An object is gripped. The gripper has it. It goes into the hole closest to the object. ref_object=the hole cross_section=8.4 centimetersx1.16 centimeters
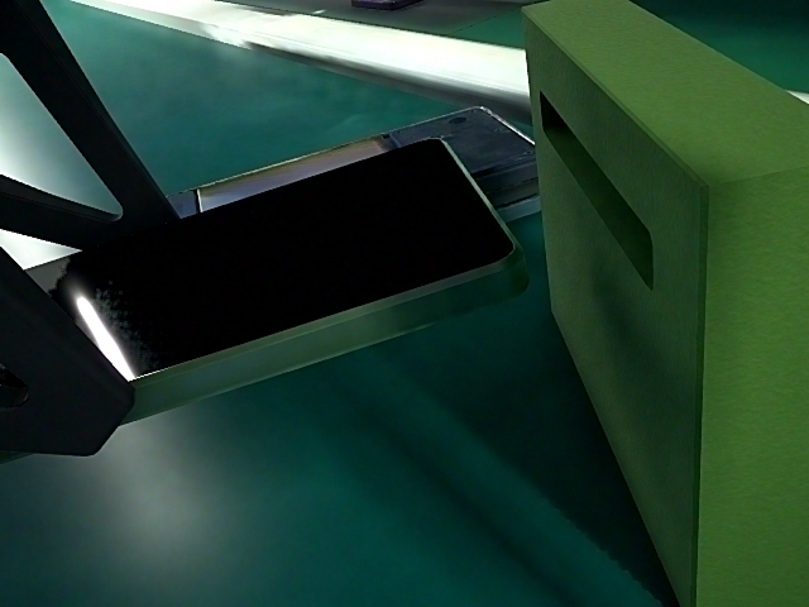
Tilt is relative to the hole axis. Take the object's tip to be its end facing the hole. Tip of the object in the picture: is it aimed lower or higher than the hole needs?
higher

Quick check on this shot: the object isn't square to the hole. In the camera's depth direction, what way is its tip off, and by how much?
Away from the camera, 3.0°

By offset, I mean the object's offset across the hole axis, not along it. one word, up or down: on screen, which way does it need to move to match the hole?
up
